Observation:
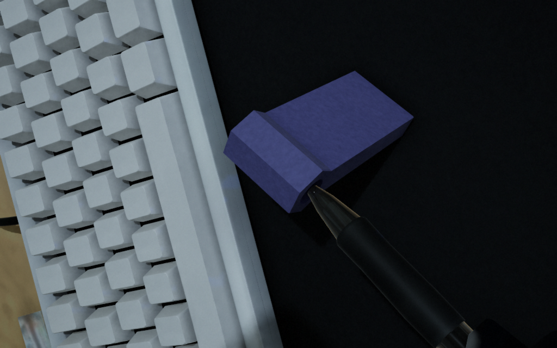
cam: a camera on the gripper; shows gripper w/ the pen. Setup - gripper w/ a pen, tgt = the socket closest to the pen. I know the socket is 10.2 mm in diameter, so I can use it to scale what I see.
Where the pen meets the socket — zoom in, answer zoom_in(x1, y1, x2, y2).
zoom_in(280, 130, 420, 270)
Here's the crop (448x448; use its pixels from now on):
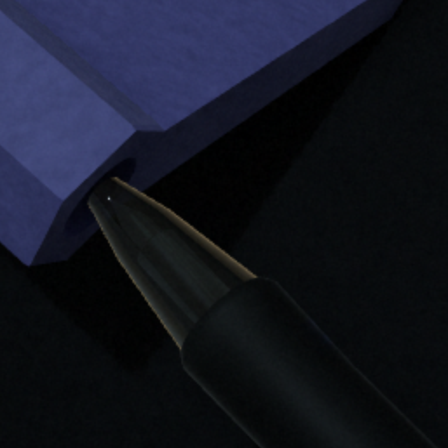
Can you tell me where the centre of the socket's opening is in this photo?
(100, 197)
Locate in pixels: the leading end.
(102, 191)
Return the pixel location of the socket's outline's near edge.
(89, 188)
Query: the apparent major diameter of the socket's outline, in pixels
106 px
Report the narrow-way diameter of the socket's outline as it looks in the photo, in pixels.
26 px
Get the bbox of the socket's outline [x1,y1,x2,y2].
[62, 157, 136, 238]
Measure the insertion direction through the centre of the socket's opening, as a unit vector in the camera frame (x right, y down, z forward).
[-0.71, -0.64, 0.31]
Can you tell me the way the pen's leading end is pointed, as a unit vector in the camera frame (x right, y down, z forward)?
[-0.61, -0.65, 0.45]
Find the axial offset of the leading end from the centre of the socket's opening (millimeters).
1.1 mm
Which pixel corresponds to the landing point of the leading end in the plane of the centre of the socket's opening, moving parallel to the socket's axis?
(94, 184)
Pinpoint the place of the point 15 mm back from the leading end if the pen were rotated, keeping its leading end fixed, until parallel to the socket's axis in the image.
(223, 298)
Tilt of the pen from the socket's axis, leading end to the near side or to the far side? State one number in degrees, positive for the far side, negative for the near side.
9
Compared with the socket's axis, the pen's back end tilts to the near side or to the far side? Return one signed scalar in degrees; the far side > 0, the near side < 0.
-9
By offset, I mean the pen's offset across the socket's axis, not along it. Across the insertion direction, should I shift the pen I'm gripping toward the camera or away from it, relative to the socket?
I should shift it away from the camera.
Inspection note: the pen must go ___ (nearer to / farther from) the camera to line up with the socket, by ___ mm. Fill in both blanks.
Farther from, 4.8 mm
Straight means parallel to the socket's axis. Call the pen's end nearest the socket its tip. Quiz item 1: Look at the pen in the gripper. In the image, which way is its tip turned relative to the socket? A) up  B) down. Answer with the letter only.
A
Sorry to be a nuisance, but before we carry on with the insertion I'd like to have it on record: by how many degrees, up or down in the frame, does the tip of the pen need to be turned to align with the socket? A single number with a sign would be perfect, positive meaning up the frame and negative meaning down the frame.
-4°
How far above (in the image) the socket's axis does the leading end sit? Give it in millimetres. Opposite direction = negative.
0.6
